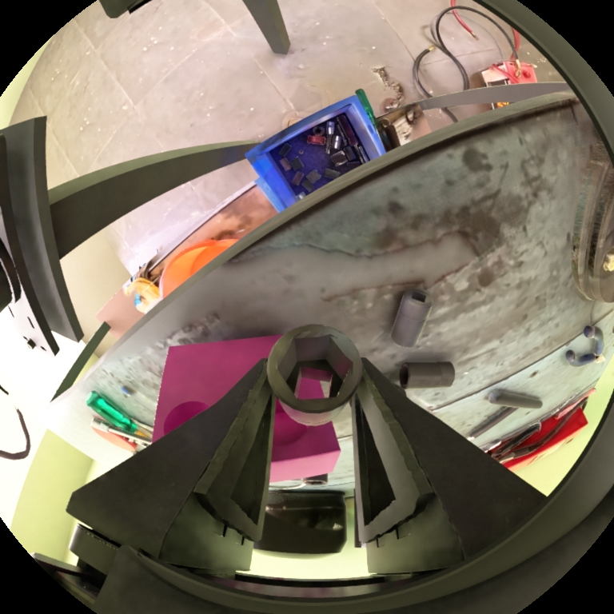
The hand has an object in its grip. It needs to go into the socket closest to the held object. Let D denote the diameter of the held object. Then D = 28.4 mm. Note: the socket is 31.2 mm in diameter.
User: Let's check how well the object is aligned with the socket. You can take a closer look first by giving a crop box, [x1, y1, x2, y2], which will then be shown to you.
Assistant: [220, 250, 480, 510]
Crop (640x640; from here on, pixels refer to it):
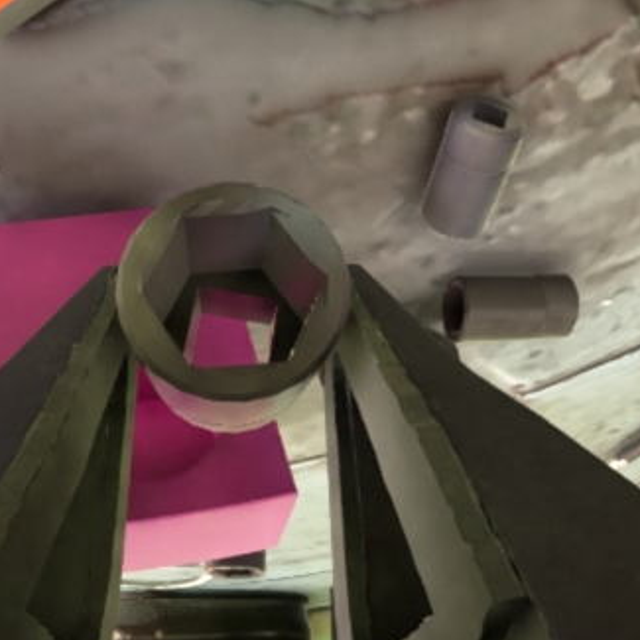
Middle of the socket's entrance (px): [146, 412]
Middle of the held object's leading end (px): [229, 353]
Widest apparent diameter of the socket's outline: 151 px
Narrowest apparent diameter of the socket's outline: 130 px
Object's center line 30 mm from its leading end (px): [232, 303]
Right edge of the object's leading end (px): [310, 347]
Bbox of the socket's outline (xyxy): [71, 351, 221, 481]
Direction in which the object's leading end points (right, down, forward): [0.01, 0.53, 0.85]
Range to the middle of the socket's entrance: 13.5 cm
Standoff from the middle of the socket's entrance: 25 mm
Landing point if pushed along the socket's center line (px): [224, 417]
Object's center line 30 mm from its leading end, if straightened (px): [237, 236]

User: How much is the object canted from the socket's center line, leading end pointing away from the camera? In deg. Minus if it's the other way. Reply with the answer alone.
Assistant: +20.1

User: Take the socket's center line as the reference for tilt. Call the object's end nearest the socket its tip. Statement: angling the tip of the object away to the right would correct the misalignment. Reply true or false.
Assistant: false

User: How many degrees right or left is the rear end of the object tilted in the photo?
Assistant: 2.8° left.

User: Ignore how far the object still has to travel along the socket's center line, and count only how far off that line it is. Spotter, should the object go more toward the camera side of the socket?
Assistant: No

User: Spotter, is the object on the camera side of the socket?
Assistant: Yes

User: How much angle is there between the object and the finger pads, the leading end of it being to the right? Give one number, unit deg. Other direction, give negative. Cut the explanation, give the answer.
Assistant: -0.1
